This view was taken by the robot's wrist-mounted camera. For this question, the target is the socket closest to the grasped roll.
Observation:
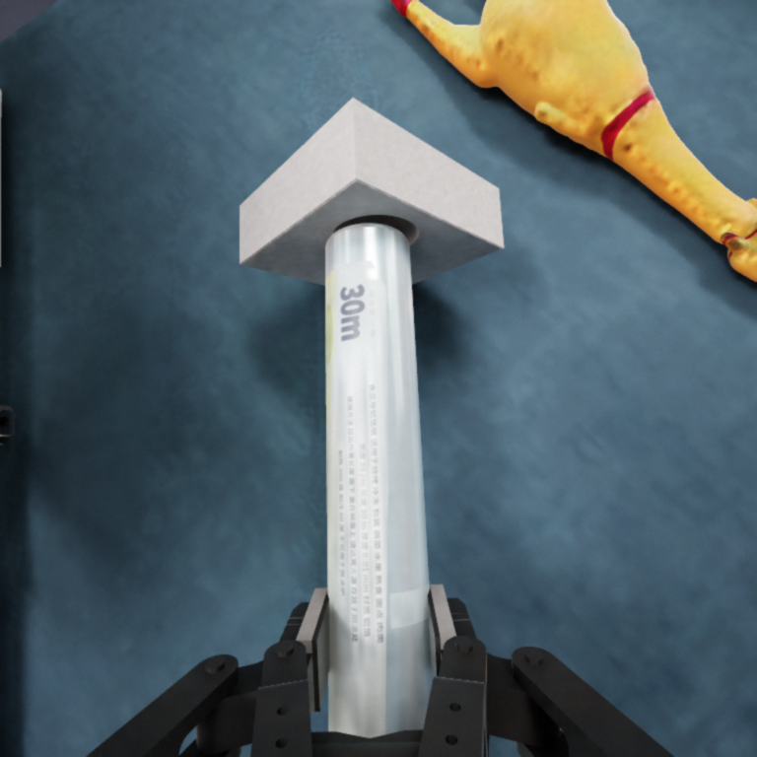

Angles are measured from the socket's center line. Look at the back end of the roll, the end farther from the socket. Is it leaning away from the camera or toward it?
Toward it

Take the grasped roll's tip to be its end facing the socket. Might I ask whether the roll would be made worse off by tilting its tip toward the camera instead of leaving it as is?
No

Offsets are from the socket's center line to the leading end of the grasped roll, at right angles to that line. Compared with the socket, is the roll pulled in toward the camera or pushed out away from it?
Pushed out

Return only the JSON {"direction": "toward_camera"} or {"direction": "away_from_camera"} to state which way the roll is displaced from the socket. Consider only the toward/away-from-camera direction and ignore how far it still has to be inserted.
{"direction": "away_from_camera"}

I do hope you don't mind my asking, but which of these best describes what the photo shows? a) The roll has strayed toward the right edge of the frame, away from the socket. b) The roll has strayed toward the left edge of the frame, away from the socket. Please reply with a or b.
b

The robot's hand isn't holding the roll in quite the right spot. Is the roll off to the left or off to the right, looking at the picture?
It's off to the left.

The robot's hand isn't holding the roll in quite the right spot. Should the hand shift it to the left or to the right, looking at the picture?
It should shift it to the right.
